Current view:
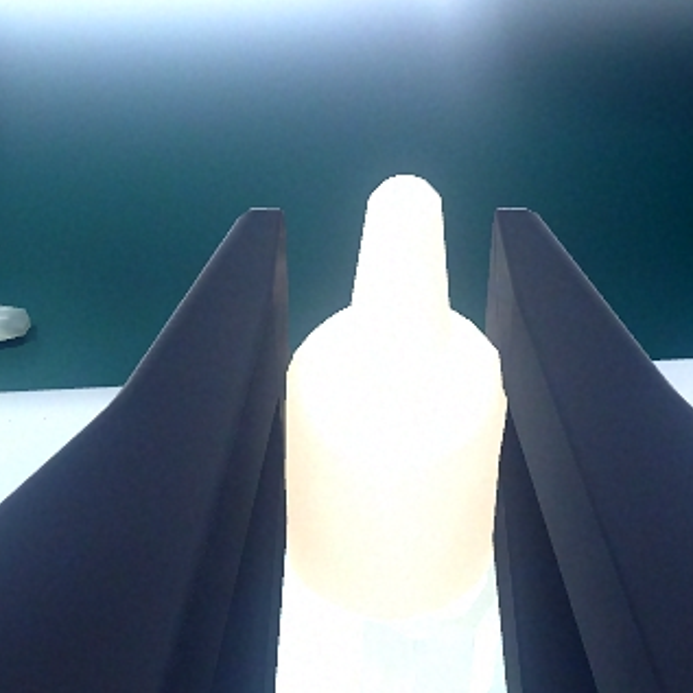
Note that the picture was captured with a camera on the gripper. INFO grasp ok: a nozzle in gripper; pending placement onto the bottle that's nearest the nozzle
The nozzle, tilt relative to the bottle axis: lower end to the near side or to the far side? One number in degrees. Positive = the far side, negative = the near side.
-5.2
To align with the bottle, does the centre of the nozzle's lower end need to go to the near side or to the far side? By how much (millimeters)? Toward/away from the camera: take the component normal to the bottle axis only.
0 mm
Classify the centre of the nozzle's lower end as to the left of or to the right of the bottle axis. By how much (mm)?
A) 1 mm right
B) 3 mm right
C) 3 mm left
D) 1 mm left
C
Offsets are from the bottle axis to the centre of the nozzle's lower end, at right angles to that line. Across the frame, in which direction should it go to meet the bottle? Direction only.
right
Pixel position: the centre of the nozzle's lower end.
[390, 535]
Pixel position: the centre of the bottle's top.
[425, 572]
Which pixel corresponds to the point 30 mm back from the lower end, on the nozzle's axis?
[390, 257]
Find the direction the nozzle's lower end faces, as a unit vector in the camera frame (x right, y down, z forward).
[0.00, 0.71, 0.70]
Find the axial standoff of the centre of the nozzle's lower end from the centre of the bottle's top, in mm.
6 mm
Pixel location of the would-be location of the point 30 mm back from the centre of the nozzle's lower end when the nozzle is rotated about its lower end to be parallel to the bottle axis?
[397, 286]
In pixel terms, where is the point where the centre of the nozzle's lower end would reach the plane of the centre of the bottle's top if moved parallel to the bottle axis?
[389, 572]
